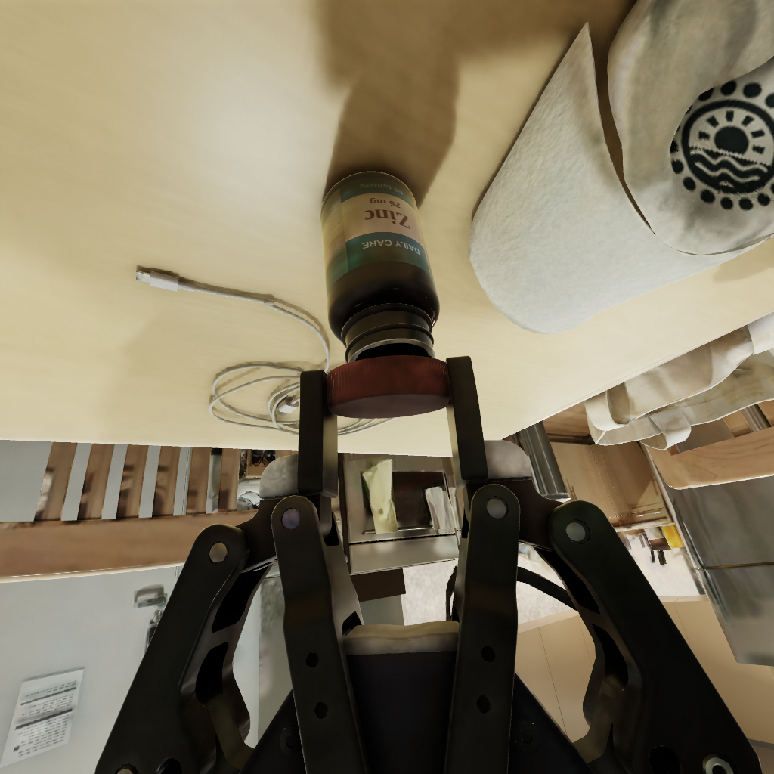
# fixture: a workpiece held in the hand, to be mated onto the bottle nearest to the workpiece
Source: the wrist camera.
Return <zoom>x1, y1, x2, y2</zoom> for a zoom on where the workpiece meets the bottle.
<zoom>260, 180, 530, 450</zoom>
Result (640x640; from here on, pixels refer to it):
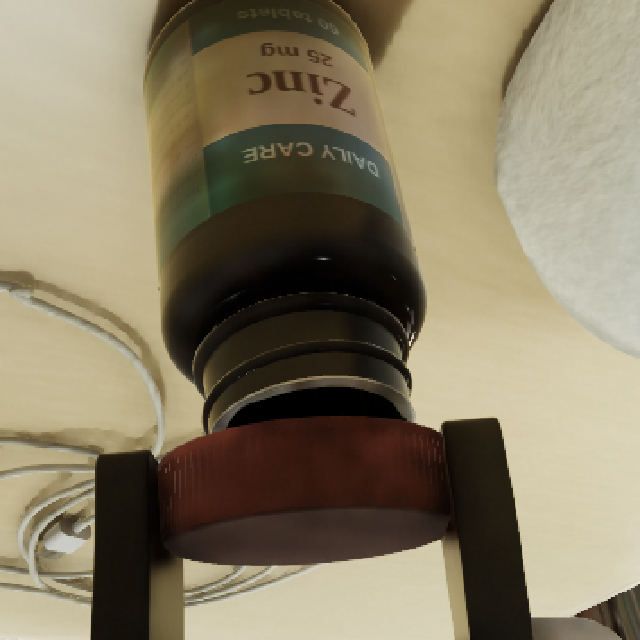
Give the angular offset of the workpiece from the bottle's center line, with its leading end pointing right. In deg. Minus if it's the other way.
4
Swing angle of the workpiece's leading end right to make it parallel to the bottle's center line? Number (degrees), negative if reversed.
-4
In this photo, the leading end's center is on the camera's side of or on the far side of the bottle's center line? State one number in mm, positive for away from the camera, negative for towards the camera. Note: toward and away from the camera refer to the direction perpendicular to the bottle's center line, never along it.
-20
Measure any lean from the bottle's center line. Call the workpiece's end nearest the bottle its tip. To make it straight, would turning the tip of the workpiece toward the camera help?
No
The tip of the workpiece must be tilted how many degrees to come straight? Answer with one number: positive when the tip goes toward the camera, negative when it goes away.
-12°
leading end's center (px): [305, 464]
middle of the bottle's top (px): [312, 438]
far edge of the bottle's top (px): [319, 484]
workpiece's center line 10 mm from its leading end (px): [310, 534]
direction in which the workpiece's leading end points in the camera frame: [-0.07, -0.97, 0.24]
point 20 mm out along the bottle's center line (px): [329, 548]
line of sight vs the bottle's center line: 61°
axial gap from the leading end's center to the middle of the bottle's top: 15 mm
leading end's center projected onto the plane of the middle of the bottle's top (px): [291, 372]
